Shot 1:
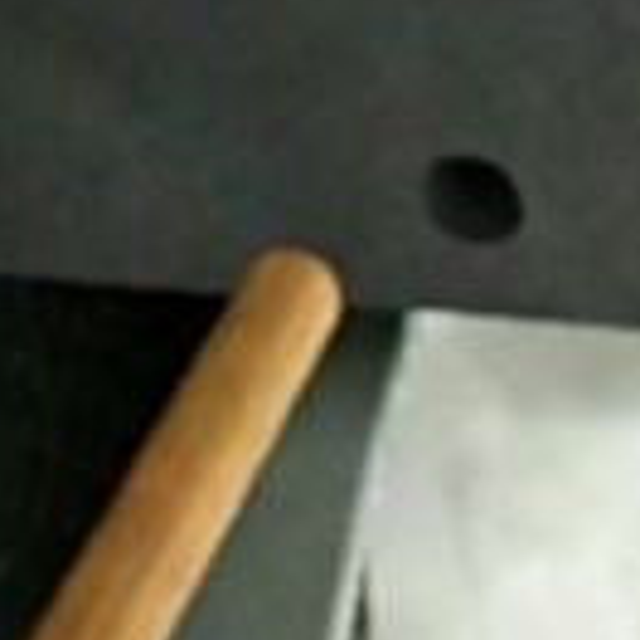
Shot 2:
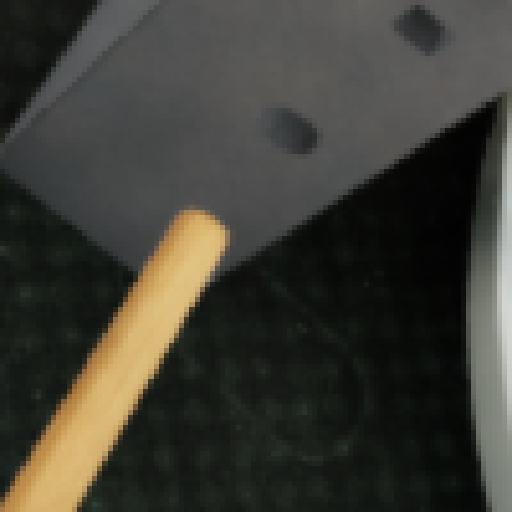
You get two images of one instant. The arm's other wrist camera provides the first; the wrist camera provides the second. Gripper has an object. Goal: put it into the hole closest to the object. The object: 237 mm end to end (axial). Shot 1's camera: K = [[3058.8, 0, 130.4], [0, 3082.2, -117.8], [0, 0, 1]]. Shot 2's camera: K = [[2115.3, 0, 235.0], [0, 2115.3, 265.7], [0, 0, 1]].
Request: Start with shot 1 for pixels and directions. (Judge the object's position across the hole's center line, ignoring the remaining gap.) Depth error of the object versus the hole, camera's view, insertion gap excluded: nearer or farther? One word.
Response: farther
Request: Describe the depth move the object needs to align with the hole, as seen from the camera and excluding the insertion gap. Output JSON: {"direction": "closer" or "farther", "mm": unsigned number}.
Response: {"direction": "closer", "mm": 3.6}
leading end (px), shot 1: (300,279)
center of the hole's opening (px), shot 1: (471,199)
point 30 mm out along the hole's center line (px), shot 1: (289,545)
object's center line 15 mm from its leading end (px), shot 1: (203,451)
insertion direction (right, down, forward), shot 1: [0.40, -0.51, 0.77]
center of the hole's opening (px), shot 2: (288,130)
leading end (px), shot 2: (205,223)
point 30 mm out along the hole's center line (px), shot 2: (141,375)
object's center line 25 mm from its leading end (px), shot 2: (82,431)
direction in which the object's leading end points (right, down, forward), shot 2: [0.43, -0.74, 0.52]
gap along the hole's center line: 9.1 mm
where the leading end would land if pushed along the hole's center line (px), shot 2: (247,154)
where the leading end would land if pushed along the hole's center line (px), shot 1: (354,186)
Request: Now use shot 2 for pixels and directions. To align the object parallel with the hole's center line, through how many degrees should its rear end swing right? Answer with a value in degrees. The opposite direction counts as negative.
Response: -1
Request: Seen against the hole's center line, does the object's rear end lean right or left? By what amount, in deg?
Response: right, 1°
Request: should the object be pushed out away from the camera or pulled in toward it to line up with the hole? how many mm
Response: pulled in toward the camera, 7.1 mm
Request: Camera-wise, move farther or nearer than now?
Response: Nearer
